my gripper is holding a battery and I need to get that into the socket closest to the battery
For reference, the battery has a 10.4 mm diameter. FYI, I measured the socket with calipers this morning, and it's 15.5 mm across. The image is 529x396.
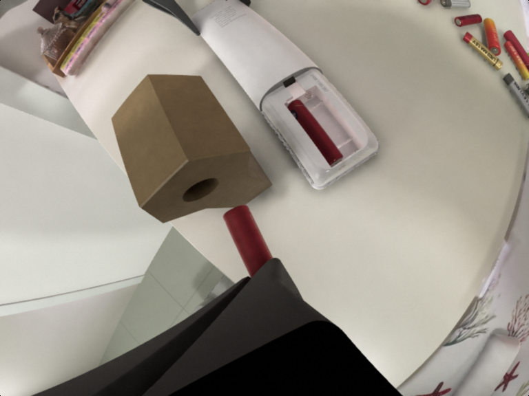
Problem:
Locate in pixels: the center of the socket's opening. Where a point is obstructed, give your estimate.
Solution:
[200, 190]
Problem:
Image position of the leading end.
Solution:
[234, 209]
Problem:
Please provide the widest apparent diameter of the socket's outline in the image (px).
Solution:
41
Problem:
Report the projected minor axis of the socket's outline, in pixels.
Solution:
15
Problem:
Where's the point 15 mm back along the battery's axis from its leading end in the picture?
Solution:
[252, 247]
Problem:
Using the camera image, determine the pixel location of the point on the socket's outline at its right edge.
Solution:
[218, 180]
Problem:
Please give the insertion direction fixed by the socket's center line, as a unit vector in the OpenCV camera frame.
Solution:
[-0.52, -0.83, 0.21]
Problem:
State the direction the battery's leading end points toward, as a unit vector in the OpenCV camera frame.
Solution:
[-0.43, -0.87, 0.22]
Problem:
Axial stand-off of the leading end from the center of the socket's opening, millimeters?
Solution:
12.5 mm
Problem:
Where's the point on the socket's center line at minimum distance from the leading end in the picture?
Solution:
[216, 219]
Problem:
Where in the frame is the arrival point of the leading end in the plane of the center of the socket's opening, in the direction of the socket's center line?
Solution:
[218, 182]
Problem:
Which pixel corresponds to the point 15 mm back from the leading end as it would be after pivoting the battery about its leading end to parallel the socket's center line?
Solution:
[255, 245]
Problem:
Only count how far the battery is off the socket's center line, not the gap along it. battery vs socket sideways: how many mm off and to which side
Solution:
7.3 mm, right
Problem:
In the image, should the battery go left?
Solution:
Yes
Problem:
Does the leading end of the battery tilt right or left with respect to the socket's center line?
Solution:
right
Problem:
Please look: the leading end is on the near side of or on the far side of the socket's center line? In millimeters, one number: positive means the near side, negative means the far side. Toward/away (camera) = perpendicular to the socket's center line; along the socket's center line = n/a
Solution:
-1.5
